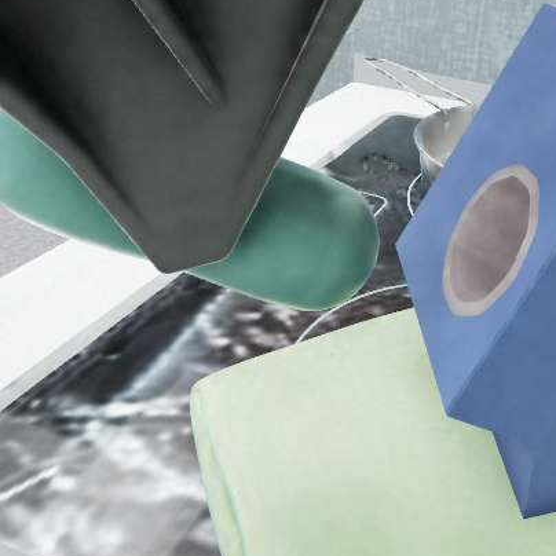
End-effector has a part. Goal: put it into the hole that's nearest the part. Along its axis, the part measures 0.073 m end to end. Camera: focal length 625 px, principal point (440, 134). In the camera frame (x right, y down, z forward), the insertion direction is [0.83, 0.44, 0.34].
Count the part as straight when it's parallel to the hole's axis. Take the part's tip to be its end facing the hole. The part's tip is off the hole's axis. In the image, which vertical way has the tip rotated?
Up
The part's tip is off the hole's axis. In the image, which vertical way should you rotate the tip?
Down
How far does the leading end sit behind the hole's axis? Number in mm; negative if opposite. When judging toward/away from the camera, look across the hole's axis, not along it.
10.2
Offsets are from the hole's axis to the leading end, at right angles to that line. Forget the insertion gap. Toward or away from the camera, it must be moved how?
Toward the camera
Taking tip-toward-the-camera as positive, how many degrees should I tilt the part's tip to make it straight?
-2 degrees
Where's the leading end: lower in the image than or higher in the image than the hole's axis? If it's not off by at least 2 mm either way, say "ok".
Lower
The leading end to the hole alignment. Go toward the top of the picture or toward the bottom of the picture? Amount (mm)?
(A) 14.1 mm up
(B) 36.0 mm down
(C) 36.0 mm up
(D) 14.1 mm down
A
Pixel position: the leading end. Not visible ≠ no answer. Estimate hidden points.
(372, 264)
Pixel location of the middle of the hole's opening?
(487, 237)
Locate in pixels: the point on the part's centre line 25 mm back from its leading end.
(255, 220)
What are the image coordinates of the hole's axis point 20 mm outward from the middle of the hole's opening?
(402, 197)
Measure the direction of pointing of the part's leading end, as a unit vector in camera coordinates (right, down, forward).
[0.86, 0.40, 0.31]
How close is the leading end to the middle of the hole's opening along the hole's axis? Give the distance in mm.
16.5 mm
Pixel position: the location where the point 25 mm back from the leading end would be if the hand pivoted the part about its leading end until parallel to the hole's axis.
(258, 215)
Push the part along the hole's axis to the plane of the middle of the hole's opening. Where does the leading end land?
(439, 292)
